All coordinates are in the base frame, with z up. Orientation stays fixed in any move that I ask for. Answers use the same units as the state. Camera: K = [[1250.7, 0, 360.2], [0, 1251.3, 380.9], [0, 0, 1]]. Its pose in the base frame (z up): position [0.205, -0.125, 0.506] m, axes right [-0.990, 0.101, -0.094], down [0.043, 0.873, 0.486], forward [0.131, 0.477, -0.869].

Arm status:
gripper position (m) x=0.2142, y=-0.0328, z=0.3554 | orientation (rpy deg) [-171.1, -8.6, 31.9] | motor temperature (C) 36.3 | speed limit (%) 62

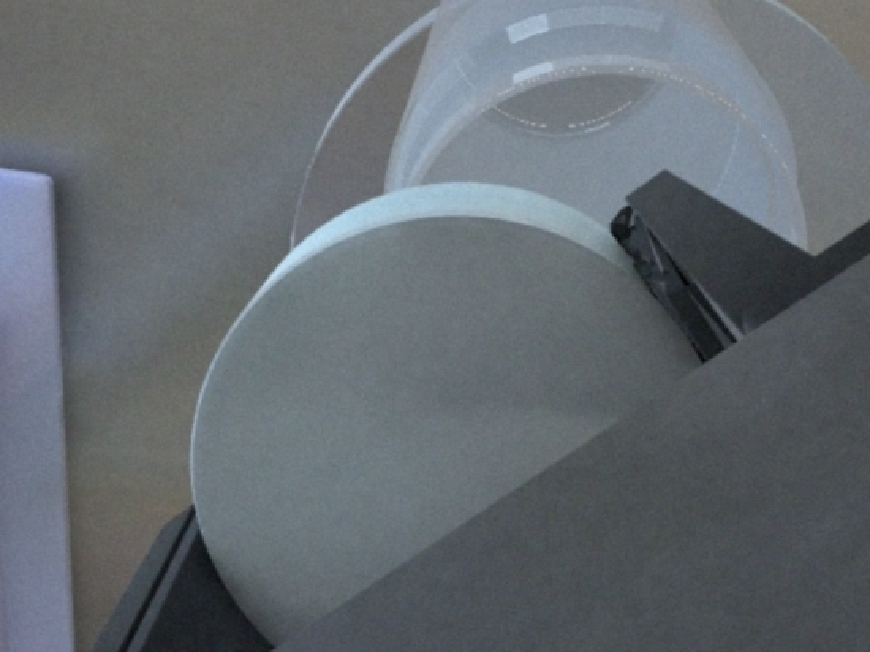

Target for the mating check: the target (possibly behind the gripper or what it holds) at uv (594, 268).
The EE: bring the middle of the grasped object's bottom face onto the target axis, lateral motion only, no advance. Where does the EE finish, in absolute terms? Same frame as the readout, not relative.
x=0.1929, y=-0.0448, z=0.3554
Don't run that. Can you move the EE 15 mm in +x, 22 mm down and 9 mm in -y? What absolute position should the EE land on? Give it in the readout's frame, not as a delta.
x=0.2292, y=-0.0418, z=0.3334
